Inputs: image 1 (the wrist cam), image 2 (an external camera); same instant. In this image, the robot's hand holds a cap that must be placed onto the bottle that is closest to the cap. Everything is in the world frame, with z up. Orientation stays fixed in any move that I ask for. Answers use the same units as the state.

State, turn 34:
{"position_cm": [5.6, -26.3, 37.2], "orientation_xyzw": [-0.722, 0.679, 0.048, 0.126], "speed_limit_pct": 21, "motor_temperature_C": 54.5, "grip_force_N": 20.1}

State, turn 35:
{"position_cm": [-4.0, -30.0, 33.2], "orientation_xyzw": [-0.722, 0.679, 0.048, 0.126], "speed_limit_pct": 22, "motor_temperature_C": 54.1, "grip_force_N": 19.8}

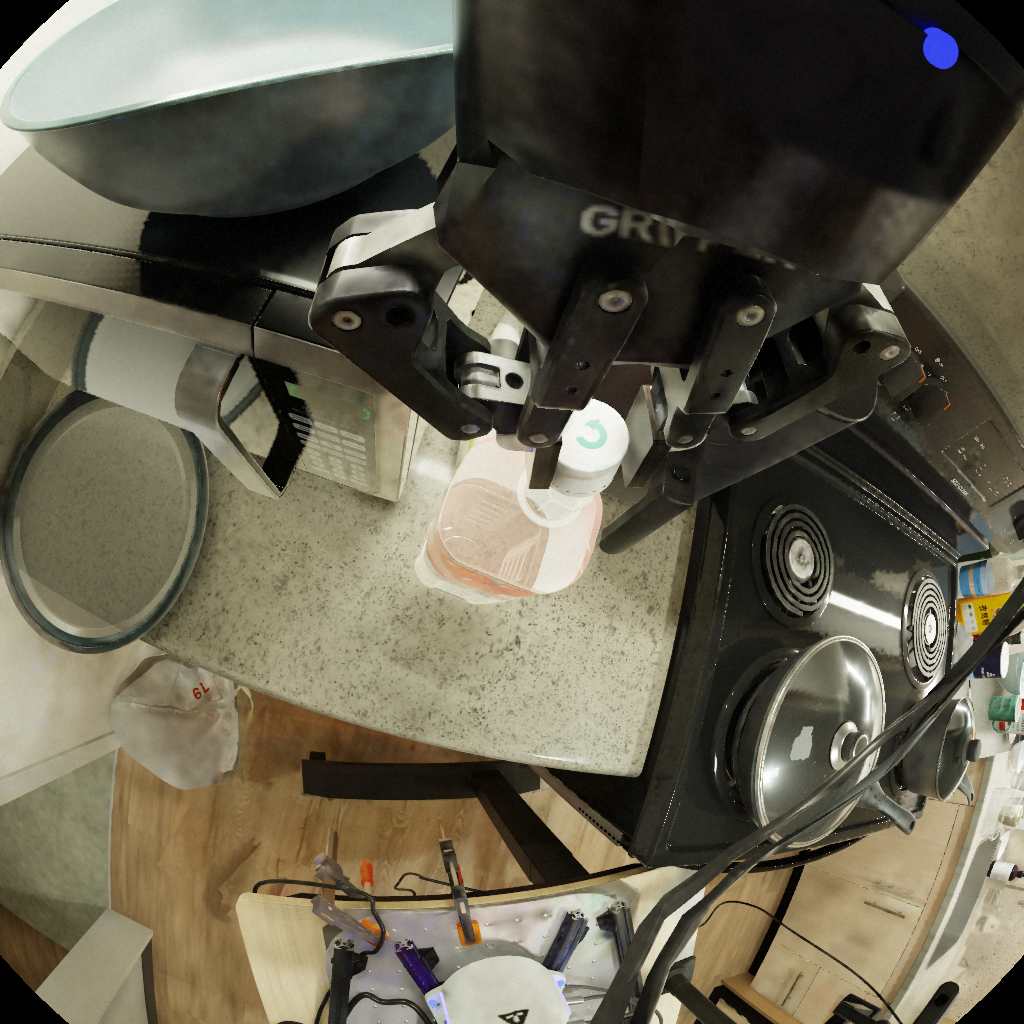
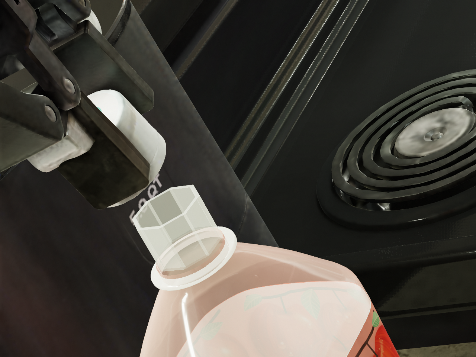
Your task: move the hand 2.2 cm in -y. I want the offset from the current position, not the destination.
[0.0, -2.2, 0.0]
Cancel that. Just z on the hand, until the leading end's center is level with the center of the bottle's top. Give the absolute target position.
[-4.0, -30.0, 31.2]
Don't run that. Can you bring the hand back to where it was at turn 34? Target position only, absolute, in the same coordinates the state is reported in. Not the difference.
[5.6, -26.3, 37.2]
